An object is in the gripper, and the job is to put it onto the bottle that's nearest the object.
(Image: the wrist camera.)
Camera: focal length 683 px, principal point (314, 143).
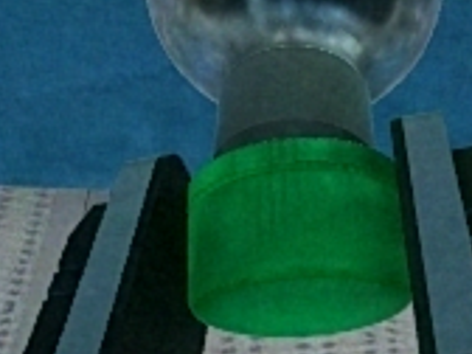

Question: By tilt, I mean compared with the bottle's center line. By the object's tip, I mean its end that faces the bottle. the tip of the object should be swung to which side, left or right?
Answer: right
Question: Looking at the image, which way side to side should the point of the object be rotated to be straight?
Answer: Right
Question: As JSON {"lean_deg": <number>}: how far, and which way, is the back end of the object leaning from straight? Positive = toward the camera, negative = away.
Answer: {"lean_deg": -10}
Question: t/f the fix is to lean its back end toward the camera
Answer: true
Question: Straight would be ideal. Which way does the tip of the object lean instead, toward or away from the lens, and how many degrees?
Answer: Toward the lens, 10°
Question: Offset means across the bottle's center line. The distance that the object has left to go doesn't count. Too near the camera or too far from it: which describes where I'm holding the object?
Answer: Too near the camera.
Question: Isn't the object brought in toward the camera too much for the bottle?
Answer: Yes
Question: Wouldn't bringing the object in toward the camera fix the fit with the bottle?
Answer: No
